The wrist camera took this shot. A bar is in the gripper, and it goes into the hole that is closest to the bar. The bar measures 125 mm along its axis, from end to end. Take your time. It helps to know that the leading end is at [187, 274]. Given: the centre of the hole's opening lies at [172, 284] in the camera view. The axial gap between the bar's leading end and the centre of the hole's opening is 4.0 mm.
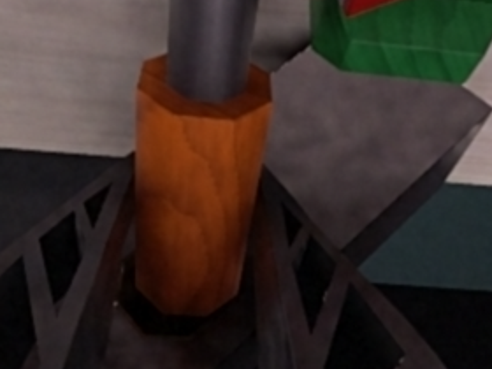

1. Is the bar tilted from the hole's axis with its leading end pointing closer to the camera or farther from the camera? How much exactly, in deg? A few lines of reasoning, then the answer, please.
Leading end at [187, 274]
30 mm back along its center line: [201, 135]
If it were straight, that would be at [175, 191]
The difference has a component of 58.2 px farther from the camera
At about 6.47 px/mm, that's 58.2 / 6.47 = 9.0 mm
Its back end leans asin(9.0 / 30) = 17° that way, so its leading end points closer to the camera
Answer: 17 deg closer

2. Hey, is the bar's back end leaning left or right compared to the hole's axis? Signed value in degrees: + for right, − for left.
+10
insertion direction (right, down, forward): [-0.03, 0.50, 0.86]
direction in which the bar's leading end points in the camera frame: [-0.12, 0.76, 0.64]
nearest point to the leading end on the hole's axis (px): [170, 276]
